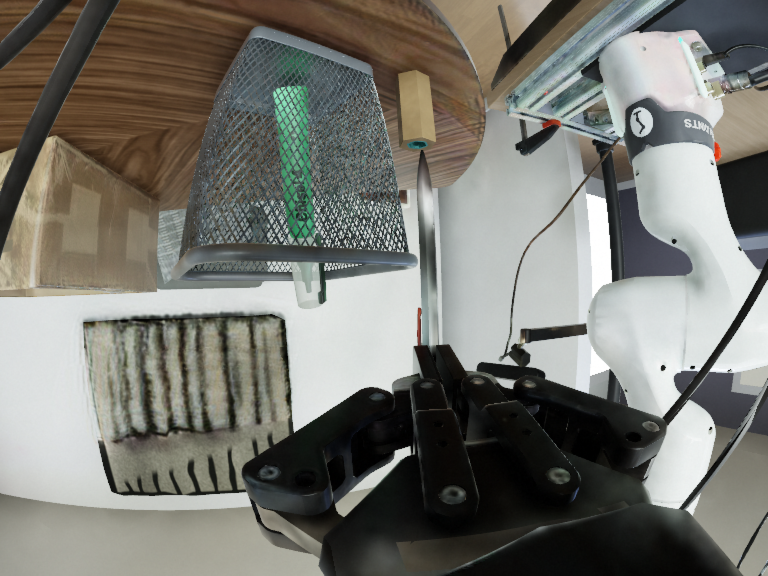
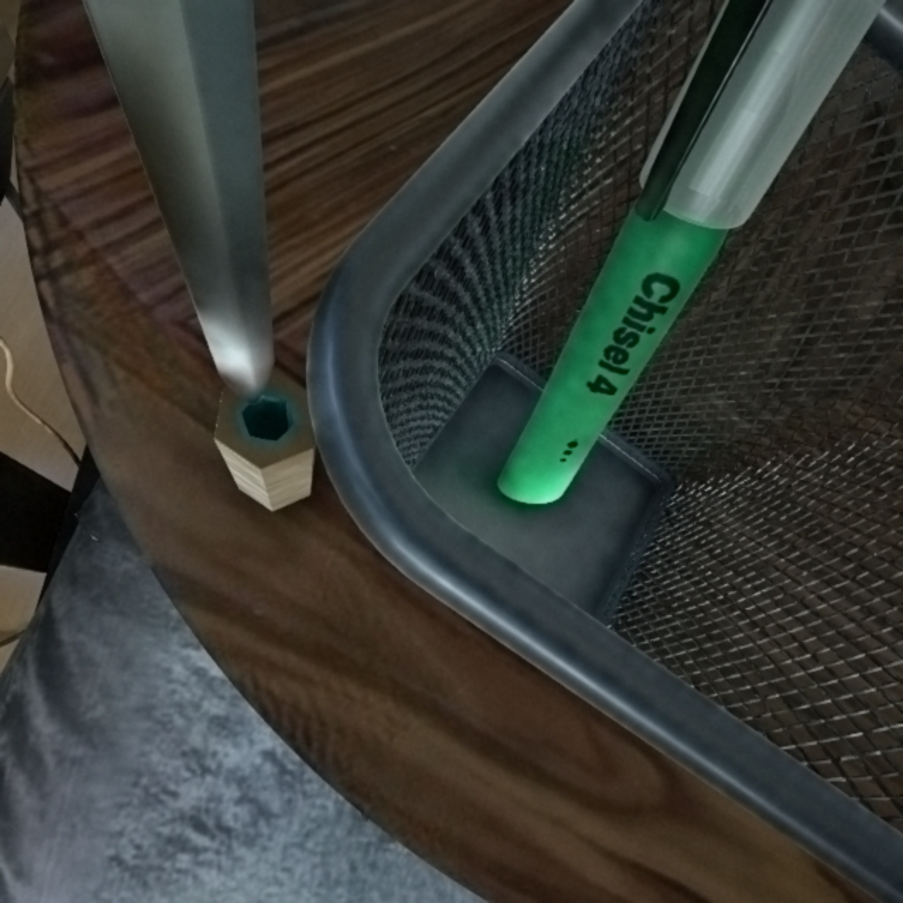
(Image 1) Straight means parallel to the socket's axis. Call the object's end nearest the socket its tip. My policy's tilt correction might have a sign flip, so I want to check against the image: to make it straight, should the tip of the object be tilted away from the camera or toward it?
The tip should be tilted toward the camera.
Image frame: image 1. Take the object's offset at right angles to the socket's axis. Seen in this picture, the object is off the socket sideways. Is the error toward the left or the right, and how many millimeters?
Toward the right, 2.2 mm
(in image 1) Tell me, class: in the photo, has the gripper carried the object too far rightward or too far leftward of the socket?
It has carried it too far rightward.
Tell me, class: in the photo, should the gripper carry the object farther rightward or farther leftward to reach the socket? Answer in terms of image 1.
It should carry it farther leftward.
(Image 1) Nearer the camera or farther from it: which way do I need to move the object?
Nearer the camera.
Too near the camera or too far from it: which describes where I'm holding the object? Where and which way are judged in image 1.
Too far from it.
